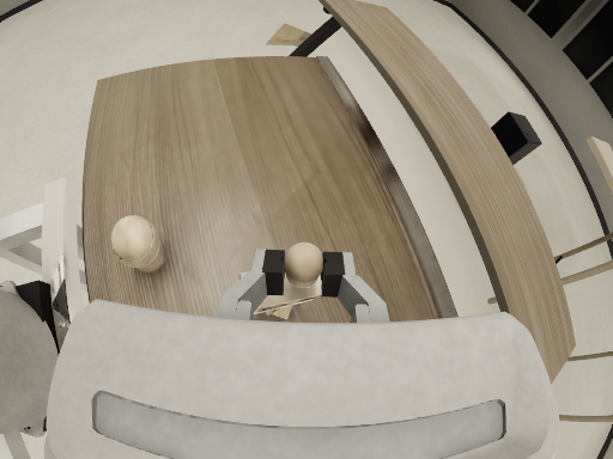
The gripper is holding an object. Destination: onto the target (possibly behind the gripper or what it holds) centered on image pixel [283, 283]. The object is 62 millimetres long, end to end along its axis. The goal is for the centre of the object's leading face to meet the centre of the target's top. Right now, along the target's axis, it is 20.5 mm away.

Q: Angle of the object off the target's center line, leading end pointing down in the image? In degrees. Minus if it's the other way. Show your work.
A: Leading end at (302, 271)
50 mm back along its center line: (309, 265)
If it were straight, that would be at (323, 251)
The difference has a component of 14.0 px down in the image
At about 1.84 px/mm, that's 14.0 / 1.84 = 7.6 mm
Its tail end leans asin(7.6 / 50) = 9° that way, so its leading end points up in the image
So: -9
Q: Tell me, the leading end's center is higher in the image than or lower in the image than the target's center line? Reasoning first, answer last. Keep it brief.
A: Leading end at (302, 271), target at (283, 283)
Gap along the axis ≈ 20.5 mm
Pushed straight on, it lands at (296, 276)
Its miss has a component of 7.4 px up in the image
Scale that way ≈ 1.28 px/mm
Offset = 7.4 / 1.28 = 5.8 mm
So: Higher
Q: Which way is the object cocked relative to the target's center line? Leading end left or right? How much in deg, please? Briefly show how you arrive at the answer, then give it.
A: Leading end at (302, 271)
50 mm back along its center line: (309, 265)
If it were straight, that would be at (323, 251)
The difference has a component of 13.7 px left
At about 1.85 px/mm, that's 13.7 / 1.85 = 7.4 mm
Its tail end leans asin(7.4 / 50) = 9° that way, so its leading end points right
So: Right, 9 degrees
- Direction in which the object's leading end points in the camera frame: [-0.09, 0.22, 0.97]
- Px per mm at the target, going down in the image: 1.3
